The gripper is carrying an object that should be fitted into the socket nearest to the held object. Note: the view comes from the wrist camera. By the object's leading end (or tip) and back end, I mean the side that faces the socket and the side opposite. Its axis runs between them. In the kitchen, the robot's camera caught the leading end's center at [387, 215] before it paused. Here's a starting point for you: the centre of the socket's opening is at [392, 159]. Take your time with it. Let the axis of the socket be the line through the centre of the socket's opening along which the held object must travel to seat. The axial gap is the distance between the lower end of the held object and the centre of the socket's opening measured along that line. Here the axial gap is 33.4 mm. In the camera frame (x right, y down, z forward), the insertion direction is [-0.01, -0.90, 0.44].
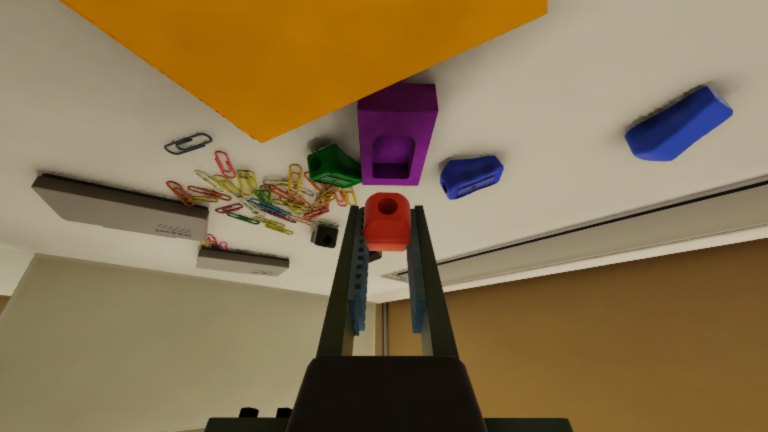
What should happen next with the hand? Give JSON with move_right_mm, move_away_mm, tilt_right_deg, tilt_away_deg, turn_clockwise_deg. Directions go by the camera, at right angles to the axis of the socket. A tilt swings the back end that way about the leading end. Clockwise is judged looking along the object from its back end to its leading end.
{"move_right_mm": 3.1, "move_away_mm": 1.9, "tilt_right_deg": 1, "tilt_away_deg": 7, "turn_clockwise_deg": 2}

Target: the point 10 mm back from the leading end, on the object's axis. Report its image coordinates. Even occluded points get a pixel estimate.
[386, 234]

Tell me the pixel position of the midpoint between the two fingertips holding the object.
[386, 226]

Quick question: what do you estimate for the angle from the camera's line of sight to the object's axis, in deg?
57

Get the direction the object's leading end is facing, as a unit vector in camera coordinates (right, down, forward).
[0.02, -0.84, 0.54]

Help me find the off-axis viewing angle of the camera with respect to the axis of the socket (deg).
52

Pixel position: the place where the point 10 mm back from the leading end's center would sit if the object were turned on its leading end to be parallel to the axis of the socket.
[387, 235]

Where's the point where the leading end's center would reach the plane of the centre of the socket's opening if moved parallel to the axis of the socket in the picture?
[386, 156]
